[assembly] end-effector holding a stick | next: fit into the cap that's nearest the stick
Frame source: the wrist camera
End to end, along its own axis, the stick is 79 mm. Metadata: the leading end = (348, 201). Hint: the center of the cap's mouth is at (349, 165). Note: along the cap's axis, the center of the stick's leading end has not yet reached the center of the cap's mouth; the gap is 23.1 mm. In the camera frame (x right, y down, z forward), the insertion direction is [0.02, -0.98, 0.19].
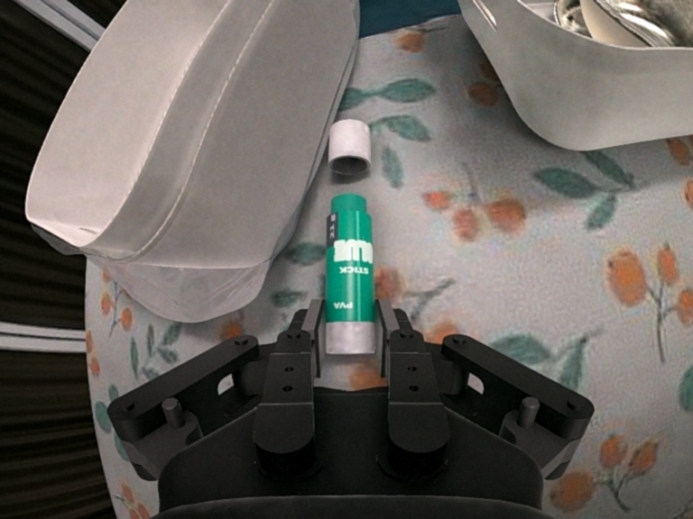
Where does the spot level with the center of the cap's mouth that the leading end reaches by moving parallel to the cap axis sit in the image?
(349, 163)
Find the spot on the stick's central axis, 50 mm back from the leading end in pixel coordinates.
(349, 293)
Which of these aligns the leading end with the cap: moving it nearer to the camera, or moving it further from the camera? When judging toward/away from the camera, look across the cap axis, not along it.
further
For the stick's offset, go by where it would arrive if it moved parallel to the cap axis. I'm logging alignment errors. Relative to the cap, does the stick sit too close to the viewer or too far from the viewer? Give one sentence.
It sits too close to the viewer.
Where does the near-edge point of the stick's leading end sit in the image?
(348, 193)
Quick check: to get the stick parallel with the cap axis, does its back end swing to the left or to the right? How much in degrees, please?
left, 1 degree
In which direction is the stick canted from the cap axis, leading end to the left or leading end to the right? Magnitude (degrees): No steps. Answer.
left, 1 degree
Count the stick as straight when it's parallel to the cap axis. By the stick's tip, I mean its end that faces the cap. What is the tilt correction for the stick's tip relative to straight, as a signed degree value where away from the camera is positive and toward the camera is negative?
-4°
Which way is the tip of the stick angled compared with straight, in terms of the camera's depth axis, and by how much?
Away from the camera, 4°
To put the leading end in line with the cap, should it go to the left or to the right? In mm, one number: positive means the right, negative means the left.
0
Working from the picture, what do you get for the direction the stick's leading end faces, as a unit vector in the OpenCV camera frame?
[-0.01, -0.96, 0.27]
